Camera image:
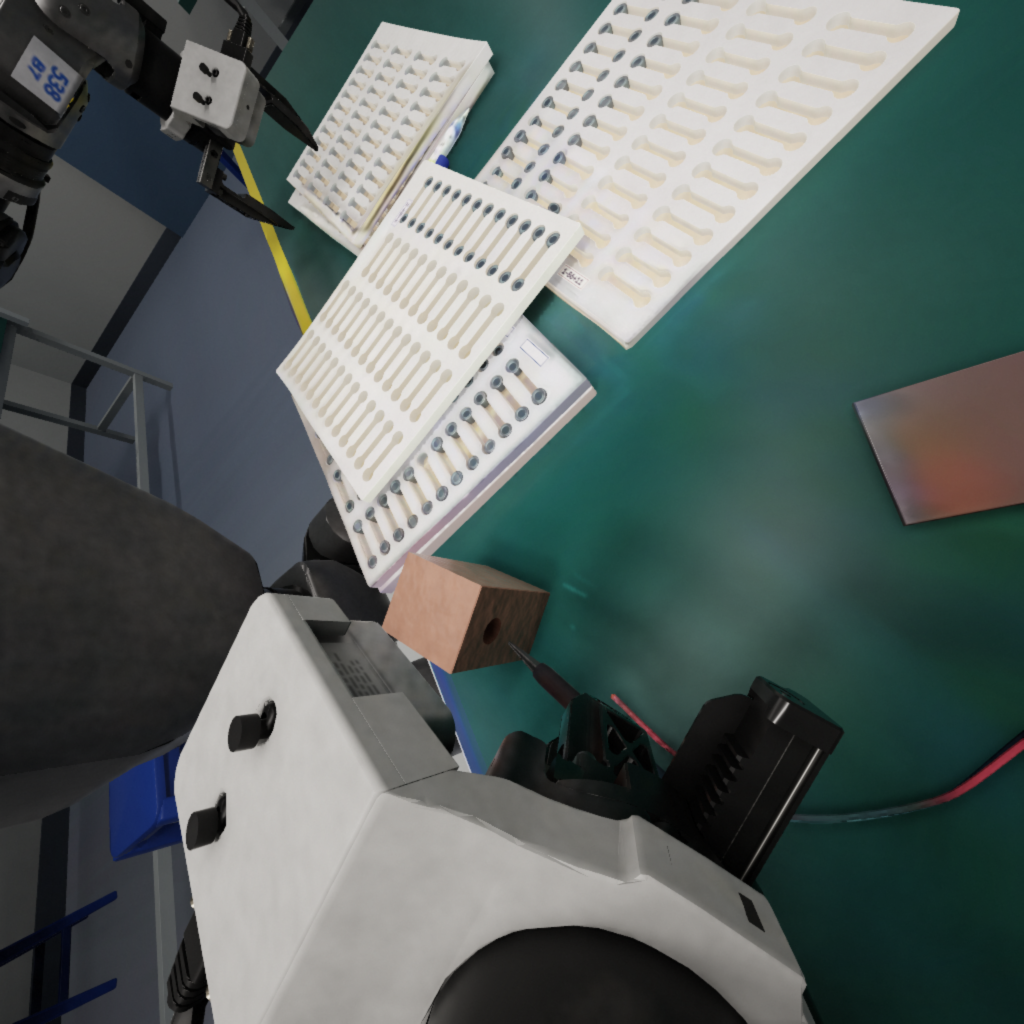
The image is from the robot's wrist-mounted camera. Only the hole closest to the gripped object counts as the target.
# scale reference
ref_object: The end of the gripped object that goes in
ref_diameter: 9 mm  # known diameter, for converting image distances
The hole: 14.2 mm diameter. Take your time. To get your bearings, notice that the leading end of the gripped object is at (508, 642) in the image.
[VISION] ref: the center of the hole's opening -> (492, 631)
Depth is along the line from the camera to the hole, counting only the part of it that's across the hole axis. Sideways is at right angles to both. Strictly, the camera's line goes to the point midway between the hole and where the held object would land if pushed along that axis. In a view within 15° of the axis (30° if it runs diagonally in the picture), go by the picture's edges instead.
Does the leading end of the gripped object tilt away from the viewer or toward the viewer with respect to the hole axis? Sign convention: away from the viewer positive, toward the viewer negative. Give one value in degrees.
11
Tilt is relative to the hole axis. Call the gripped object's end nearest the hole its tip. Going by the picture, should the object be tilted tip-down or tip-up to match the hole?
tip-down
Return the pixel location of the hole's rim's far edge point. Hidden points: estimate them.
(498, 634)
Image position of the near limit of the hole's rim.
(486, 627)
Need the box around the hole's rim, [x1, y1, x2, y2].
[483, 617, 500, 644]
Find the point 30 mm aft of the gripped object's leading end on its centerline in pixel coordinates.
(549, 679)
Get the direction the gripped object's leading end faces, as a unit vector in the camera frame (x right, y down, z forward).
[-0.61, -0.33, 0.72]
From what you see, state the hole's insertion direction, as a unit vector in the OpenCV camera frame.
[-0.80, -0.26, 0.54]
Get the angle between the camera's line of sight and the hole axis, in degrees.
61 deg
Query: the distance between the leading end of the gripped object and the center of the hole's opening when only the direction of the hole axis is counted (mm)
10 mm
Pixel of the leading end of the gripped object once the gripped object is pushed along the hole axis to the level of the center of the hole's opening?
(492, 633)
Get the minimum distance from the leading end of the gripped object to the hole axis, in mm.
2 mm
